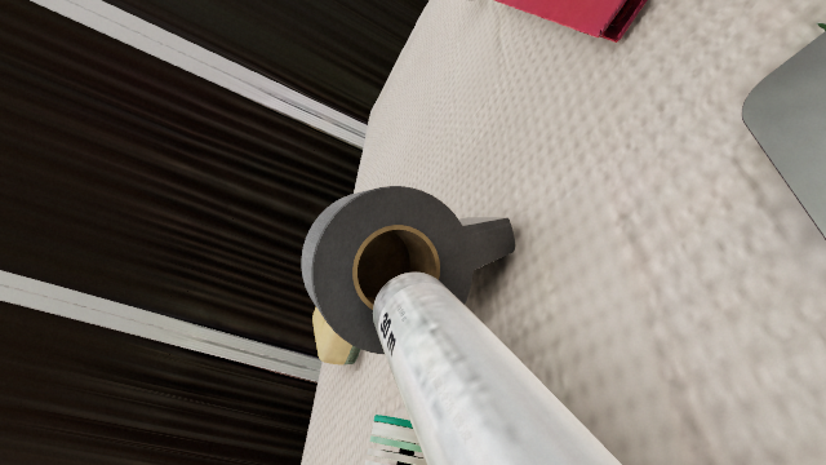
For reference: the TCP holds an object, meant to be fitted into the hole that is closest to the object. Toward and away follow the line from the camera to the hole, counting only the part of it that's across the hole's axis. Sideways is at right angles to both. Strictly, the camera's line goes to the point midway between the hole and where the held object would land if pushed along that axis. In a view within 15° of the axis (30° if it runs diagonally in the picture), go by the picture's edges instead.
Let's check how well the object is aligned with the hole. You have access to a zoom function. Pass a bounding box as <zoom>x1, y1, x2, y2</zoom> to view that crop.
<zoom>280, 95, 650, 465</zoom>
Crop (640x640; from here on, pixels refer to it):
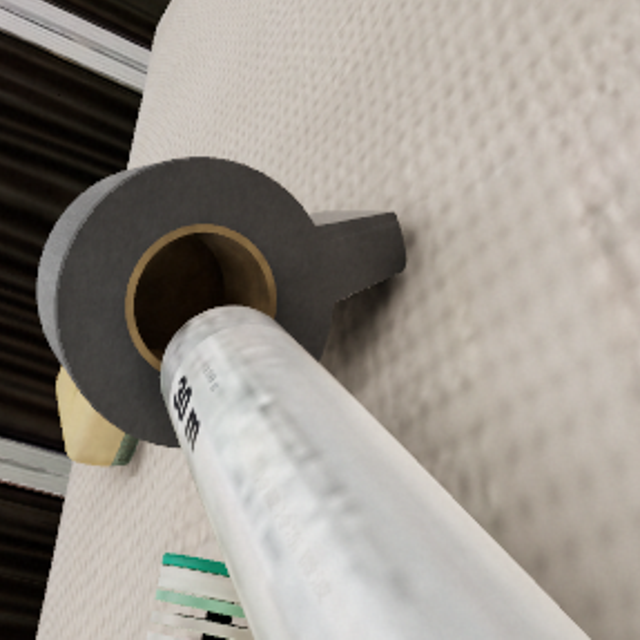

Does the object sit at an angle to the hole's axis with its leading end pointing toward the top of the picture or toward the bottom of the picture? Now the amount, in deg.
up, 11°

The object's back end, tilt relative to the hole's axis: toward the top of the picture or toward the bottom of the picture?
down

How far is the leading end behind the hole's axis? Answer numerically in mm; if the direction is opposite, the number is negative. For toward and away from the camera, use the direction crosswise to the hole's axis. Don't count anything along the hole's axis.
13

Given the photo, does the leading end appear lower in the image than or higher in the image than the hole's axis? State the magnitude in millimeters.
lower, 13 mm

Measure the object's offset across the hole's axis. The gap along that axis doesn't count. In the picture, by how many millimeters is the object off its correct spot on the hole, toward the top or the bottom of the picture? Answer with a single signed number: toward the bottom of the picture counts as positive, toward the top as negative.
+13 mm
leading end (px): (226, 369)
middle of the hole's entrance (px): (203, 303)
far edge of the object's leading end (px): (282, 396)
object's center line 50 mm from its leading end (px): (284, 459)
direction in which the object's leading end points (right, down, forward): [-0.25, -0.21, 0.95]
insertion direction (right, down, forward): [-0.33, -0.03, 0.94]
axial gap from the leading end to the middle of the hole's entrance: 5 mm
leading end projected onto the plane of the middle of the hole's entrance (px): (220, 365)
